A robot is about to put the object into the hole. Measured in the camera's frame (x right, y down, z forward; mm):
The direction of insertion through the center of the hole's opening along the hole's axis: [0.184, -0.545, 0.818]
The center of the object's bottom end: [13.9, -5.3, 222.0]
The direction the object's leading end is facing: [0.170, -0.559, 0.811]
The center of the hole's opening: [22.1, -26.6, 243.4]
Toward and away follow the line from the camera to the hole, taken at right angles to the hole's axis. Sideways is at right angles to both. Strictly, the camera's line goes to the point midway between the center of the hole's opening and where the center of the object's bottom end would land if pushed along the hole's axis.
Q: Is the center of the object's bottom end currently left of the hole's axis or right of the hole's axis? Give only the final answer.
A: left
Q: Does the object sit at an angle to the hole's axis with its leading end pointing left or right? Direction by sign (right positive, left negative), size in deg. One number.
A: -1
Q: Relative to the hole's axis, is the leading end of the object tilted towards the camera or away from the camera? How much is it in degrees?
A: towards, 1°
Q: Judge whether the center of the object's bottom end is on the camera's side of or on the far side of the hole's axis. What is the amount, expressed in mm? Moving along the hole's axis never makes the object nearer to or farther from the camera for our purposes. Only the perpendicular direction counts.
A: far side, 6.1 mm
